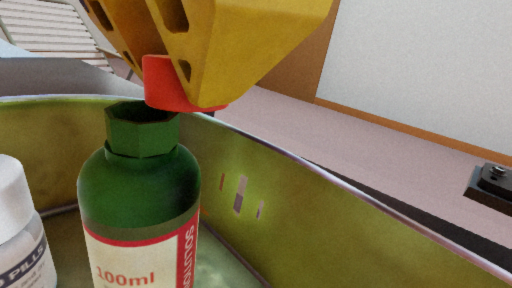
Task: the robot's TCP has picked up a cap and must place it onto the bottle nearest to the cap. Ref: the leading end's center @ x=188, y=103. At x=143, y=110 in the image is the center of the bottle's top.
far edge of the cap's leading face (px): x=186, y=96
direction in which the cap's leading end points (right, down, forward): [-0.08, 0.94, 0.34]
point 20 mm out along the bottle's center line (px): x=140, y=44
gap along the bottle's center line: 2.6 mm
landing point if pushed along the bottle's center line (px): x=188, y=110
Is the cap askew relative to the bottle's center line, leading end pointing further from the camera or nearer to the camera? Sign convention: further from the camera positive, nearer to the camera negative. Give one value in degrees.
-7
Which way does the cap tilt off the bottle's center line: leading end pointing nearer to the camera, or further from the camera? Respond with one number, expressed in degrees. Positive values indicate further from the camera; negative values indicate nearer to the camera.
-7
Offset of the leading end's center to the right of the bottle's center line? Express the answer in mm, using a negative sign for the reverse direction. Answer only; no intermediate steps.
14.0
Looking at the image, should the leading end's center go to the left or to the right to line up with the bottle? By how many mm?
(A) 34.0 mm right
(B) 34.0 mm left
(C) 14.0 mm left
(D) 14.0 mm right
C
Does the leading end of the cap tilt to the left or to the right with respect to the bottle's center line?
right
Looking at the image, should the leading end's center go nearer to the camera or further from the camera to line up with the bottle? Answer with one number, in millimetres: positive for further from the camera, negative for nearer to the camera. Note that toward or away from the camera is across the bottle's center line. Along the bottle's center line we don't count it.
-2.1
